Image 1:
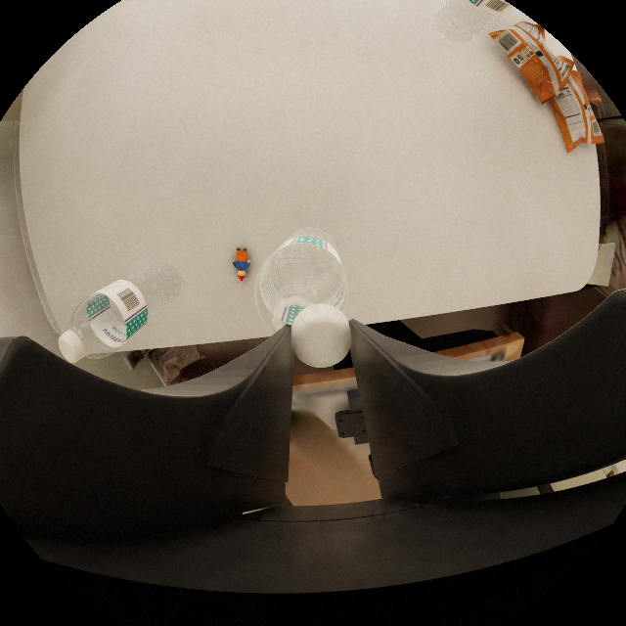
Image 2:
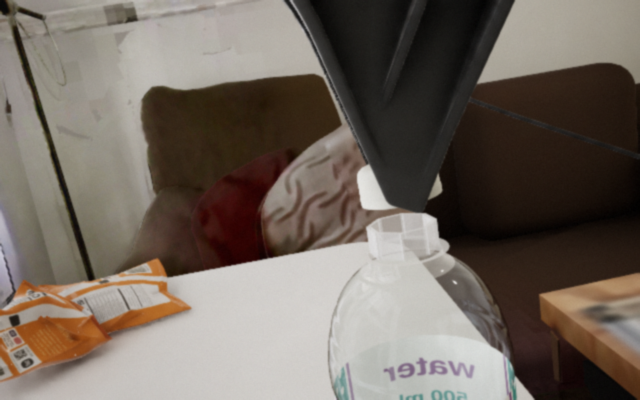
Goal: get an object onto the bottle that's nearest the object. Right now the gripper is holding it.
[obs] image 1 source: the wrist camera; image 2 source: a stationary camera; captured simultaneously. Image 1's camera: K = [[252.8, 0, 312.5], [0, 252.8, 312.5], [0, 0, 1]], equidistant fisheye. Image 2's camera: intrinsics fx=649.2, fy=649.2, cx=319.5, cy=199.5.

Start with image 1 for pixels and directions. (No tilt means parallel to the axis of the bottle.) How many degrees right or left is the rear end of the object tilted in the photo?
2° right.
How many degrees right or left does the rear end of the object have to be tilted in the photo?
2° left.
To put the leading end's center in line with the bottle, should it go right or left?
left
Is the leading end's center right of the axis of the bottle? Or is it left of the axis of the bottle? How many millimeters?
right, 13.3 mm
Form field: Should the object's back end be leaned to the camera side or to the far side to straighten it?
The back end should be leaned 4° to the far side.
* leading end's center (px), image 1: (320, 331)
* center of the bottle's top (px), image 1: (294, 323)
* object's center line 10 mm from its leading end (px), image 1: (321, 340)
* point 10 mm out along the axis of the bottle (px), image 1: (292, 332)
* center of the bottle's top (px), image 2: (400, 223)
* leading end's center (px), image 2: (401, 197)
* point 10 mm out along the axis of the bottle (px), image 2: (397, 194)
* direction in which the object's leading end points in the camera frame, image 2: [0.22, 0.96, 0.19]
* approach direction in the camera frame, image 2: [0.16, 0.96, 0.24]
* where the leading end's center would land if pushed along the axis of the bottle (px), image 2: (403, 211)
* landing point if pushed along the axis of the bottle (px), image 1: (320, 326)
